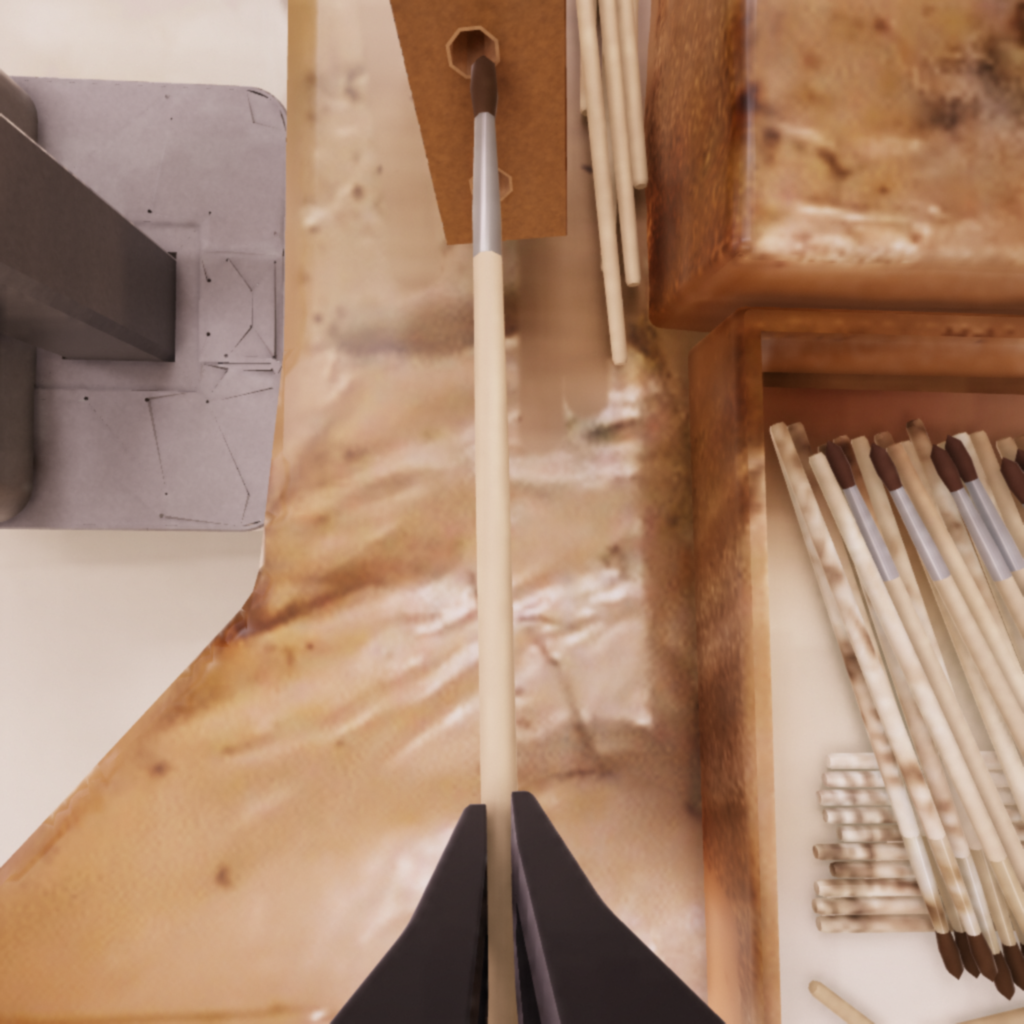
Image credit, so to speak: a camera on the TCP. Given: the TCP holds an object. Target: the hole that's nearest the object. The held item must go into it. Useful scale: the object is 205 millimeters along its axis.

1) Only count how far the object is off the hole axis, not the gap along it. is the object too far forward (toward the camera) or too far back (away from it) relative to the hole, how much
too far forward, 1 mm

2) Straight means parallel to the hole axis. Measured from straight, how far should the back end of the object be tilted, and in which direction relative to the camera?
5°, toward the camera

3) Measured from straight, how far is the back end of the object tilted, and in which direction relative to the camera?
5°, away from the camera

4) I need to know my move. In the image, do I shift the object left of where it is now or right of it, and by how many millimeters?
Left of it, 2 mm

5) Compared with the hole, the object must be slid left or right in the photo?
Left

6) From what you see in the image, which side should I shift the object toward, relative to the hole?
The left
